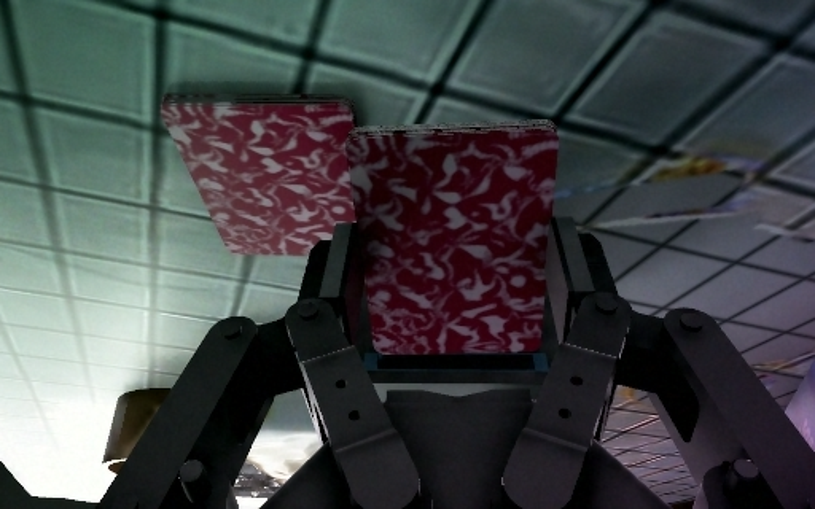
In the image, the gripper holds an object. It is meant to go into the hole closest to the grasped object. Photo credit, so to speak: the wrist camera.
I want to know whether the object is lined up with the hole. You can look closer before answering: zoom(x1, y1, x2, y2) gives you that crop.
zoom(260, 100, 600, 440)
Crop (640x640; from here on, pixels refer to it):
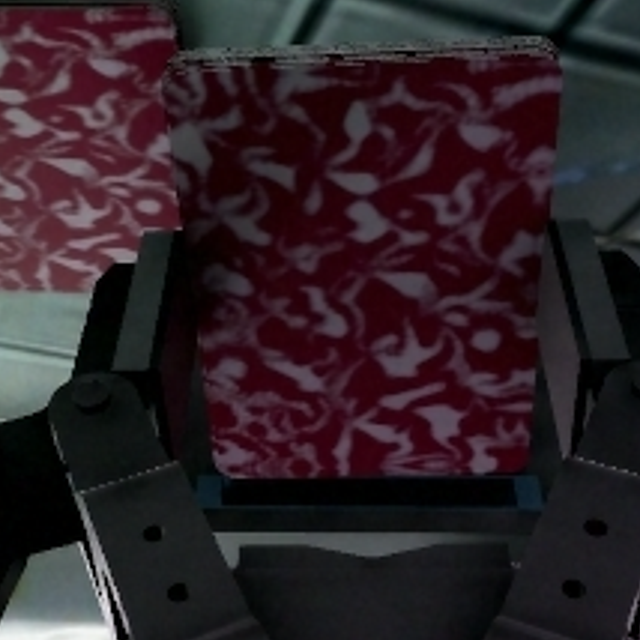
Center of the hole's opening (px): [368, 491]
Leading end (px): [369, 467]
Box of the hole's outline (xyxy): [221, 477, 518, 507]
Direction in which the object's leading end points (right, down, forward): [0.06, 0.77, 0.64]
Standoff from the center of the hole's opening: 18.5 mm
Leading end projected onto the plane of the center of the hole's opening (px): [367, 502]
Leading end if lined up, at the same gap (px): [370, 457]
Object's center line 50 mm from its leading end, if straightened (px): [376, 345]
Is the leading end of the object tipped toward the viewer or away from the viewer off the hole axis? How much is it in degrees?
Toward, 20°
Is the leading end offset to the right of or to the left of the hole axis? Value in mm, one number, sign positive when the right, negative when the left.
0.0
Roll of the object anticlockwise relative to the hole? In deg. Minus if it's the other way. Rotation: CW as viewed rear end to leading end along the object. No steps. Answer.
0
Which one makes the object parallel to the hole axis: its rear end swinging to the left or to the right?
Right
